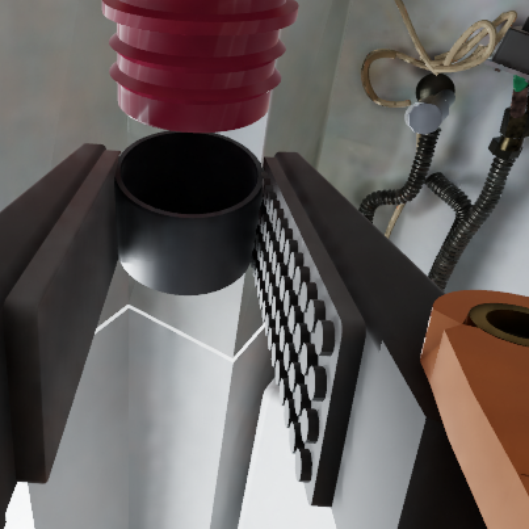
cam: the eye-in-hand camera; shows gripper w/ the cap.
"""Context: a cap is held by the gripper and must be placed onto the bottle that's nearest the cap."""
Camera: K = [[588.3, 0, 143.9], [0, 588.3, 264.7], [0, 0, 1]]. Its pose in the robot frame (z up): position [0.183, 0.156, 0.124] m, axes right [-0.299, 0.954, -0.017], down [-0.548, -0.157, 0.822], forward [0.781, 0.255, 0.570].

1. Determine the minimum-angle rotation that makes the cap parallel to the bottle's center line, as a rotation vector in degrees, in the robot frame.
[4, -9, 0]

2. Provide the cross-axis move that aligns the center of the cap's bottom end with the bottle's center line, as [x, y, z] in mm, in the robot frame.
[-6.5, -2.7, 0.0]

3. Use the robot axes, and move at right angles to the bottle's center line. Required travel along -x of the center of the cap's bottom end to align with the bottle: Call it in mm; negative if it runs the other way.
6

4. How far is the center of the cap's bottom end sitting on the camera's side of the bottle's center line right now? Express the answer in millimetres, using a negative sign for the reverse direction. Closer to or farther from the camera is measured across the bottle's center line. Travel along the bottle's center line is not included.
-7

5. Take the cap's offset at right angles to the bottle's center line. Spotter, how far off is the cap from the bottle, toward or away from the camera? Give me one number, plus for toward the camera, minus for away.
-7 mm
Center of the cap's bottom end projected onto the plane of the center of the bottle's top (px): (194, 90)
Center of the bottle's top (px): (192, 105)

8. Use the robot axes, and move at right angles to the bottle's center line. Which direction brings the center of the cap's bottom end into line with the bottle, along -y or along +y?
-y
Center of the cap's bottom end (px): (188, 169)

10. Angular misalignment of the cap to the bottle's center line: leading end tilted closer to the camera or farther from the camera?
Closer

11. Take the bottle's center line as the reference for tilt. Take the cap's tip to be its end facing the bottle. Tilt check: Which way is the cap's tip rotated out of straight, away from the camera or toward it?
The tip is rotated 10.3° toward the camera.
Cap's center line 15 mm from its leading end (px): (184, 235)
